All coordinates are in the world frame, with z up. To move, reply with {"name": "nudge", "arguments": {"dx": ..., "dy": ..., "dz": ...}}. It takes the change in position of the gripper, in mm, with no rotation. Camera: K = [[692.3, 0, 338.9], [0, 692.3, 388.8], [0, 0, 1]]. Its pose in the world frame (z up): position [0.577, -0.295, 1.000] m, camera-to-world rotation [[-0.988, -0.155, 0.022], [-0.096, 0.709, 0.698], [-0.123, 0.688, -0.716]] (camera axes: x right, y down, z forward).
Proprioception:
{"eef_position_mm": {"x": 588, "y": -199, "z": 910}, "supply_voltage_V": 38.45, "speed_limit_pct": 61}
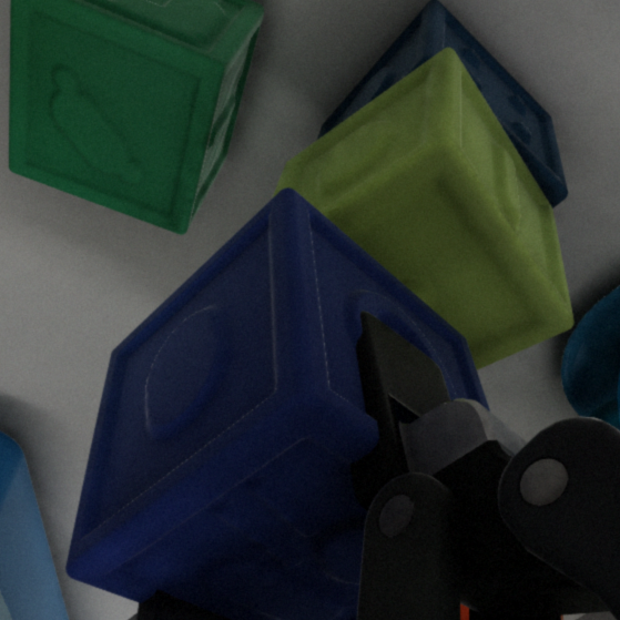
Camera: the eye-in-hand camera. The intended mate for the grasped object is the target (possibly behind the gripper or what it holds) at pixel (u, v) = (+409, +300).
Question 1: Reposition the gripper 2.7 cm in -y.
{"name": "nudge", "arguments": {"dx": 0, "dy": -27, "dz": 0}}
